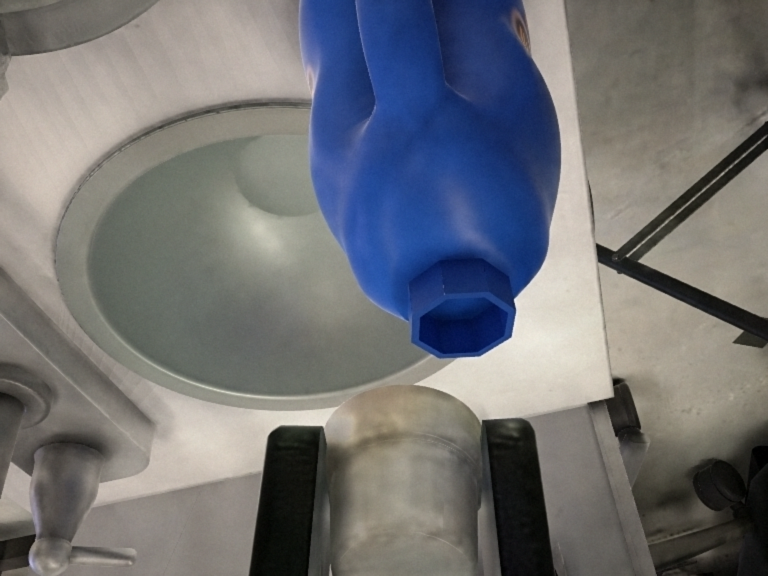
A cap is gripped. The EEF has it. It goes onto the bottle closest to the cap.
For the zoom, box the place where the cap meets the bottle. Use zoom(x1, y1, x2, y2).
zoom(200, 136, 640, 576)
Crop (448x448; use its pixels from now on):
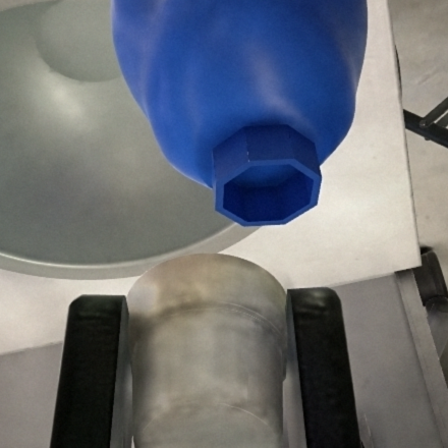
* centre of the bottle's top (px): (268, 194)
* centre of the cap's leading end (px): (206, 311)
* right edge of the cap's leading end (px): (289, 304)
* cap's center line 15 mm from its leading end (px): (206, 393)
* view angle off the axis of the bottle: 52.4 degrees
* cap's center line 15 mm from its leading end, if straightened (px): (215, 406)
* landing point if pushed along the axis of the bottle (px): (194, 179)

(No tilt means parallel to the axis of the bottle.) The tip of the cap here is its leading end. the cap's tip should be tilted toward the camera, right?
yes

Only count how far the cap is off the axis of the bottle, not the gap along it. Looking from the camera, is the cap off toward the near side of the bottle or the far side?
Near side

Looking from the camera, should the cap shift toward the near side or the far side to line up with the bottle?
Far side
